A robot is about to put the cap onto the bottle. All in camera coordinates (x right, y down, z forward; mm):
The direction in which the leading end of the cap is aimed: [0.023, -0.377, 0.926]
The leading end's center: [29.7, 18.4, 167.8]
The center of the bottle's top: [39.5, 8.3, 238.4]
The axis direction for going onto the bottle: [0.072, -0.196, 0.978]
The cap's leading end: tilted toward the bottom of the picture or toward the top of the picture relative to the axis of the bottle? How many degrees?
11° up
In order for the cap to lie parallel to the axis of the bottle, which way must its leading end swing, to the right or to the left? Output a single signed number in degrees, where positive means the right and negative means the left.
+3
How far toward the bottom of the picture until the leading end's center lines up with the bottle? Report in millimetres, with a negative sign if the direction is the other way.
+4.0
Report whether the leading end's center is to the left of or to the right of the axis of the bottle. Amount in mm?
4.7 mm left
